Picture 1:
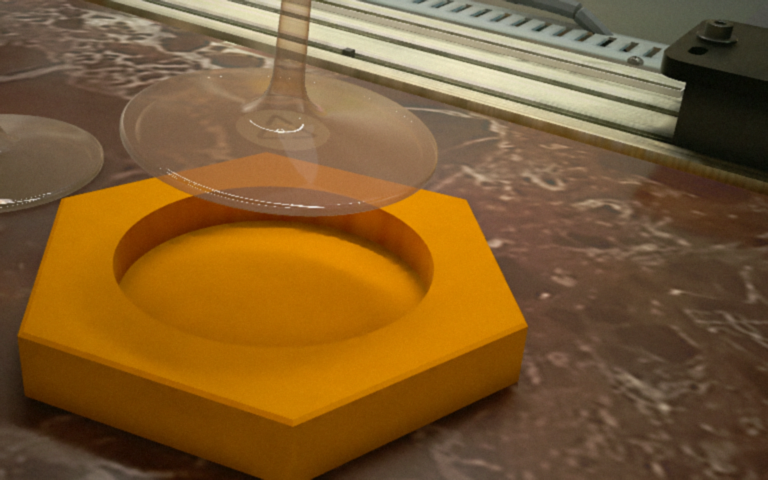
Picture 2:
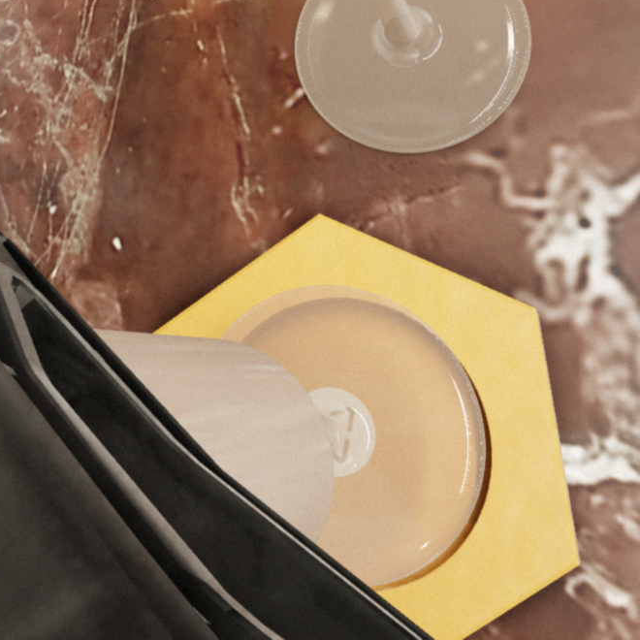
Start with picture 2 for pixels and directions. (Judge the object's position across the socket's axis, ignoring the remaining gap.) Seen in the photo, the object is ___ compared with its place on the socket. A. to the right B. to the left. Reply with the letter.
A
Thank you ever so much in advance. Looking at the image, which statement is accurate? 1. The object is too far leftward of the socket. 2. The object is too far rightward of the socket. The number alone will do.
2
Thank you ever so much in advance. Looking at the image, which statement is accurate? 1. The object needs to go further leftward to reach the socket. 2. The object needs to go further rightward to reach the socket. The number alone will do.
1
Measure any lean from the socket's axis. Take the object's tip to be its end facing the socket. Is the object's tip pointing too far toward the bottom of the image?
No
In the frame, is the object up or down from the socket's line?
It's up from the line in the frame.
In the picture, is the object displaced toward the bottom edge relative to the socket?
No
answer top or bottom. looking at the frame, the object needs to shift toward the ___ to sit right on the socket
bottom
